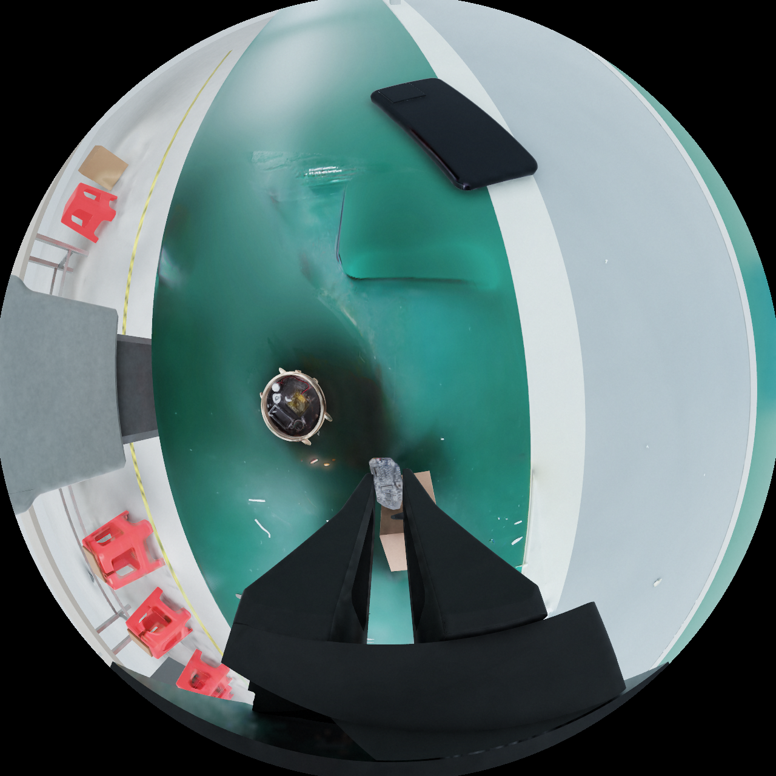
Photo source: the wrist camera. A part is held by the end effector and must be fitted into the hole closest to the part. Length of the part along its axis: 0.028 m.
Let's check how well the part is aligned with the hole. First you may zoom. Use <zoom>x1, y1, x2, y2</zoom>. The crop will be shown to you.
<zoom>360, 450, 460, 550</zoom>
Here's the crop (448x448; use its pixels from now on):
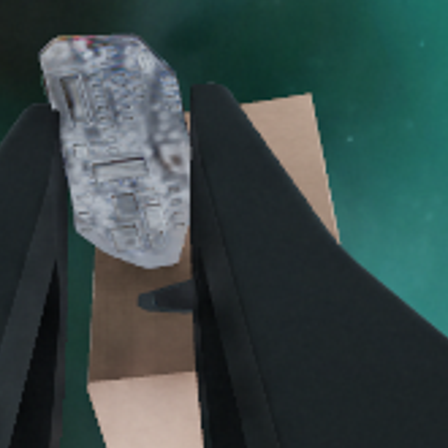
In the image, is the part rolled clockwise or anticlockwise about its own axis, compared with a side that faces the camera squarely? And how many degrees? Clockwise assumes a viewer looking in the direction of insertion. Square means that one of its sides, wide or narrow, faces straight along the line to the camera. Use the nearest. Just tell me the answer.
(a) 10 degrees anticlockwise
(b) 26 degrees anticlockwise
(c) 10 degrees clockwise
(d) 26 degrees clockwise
c
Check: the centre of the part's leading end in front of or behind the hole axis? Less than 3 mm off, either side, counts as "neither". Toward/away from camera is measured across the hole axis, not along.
neither
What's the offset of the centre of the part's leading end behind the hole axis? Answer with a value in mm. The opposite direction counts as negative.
1.3
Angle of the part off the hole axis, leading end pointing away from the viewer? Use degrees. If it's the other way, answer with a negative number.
0
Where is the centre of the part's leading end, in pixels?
(156, 265)
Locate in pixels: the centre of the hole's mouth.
(225, 291)
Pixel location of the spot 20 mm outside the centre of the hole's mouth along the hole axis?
(195, 141)
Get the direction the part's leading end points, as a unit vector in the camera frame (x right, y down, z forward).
[0.20, 0.93, 0.30]
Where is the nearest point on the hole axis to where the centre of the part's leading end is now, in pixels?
(219, 260)
